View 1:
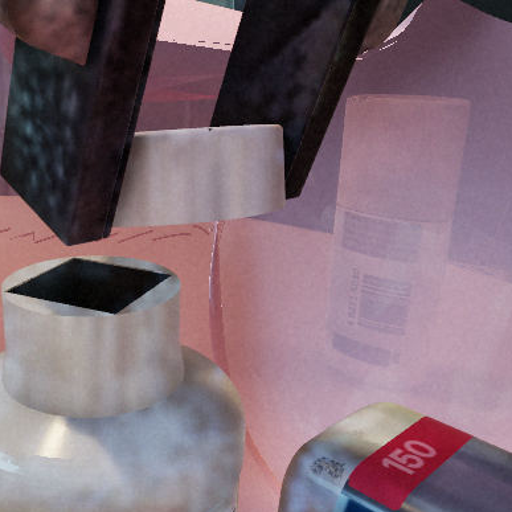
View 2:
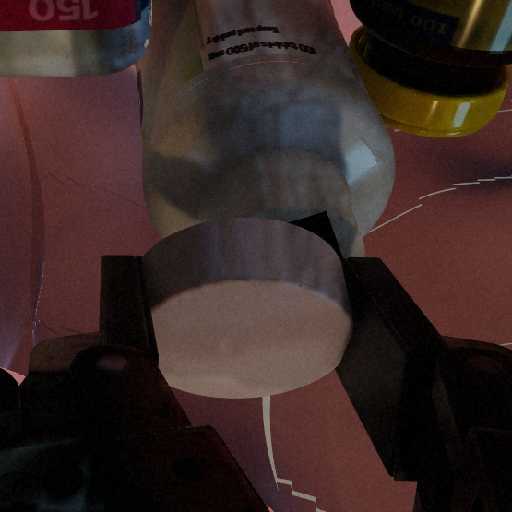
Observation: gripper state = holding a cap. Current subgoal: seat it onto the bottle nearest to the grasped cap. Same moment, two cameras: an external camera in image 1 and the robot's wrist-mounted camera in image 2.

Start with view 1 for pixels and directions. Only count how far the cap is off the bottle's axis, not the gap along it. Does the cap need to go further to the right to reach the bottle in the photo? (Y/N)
N
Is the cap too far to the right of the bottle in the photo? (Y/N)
Y
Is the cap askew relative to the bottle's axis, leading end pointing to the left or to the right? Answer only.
Right
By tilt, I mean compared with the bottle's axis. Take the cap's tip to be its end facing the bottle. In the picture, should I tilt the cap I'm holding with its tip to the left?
Yes
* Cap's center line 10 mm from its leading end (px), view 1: [166, 151]
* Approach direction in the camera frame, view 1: [-0.01, 0.95, 0.31]
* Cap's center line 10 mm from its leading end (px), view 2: [240, 330]
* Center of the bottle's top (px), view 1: [92, 282]
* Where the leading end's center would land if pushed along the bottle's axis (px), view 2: [228, 241]
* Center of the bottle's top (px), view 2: [287, 263]
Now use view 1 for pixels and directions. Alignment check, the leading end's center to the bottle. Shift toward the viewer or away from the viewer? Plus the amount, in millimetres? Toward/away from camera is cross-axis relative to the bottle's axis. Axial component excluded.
Toward, 2.9 mm
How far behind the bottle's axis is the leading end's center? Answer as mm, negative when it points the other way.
2.9
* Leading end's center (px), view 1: [170, 211]
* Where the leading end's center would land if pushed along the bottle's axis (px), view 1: [169, 276]
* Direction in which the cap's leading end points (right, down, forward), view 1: [0.07, 0.98, 0.18]
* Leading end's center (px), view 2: [235, 284]
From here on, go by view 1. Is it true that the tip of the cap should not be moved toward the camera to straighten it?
Yes
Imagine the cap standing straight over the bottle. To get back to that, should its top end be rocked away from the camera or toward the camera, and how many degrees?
Toward the camera, 8 degrees.
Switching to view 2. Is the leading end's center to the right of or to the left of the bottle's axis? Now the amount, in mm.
Left, 10.3 mm
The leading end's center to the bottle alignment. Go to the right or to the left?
Right
